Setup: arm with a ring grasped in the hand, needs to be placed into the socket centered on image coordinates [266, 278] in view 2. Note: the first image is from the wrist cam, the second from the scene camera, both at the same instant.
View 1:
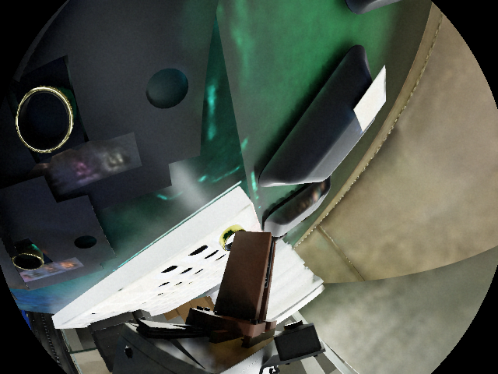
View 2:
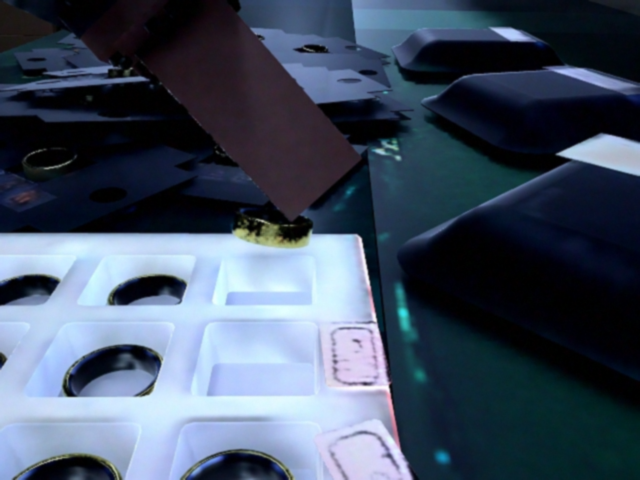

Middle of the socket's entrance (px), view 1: (229, 233)
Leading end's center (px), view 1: (230, 235)
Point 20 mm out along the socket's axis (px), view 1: (242, 251)
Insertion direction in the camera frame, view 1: [-0.56, -0.70, 0.44]
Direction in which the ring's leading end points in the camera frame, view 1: [-0.63, -0.48, 0.62]
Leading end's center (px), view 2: (271, 238)
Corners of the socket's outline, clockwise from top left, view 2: (223, 255), (314, 256), (315, 304), (212, 304)
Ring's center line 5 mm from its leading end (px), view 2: (273, 222)
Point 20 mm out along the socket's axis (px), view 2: (265, 214)
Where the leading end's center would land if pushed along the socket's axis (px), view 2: (271, 256)
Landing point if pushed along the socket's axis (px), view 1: (226, 229)
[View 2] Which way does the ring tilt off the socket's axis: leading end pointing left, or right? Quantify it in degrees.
Left, 9.7 degrees
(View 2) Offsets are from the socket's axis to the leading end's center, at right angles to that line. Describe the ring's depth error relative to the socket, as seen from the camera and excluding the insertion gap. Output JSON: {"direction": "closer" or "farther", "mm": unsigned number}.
{"direction": "farther", "mm": 14}
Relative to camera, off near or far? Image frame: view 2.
Far
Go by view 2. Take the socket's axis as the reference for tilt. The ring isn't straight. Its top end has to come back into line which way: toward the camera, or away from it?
toward
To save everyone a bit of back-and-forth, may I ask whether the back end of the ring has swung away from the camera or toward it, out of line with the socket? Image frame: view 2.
Away
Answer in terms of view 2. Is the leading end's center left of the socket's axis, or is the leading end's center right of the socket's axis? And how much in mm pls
Right, 2 mm
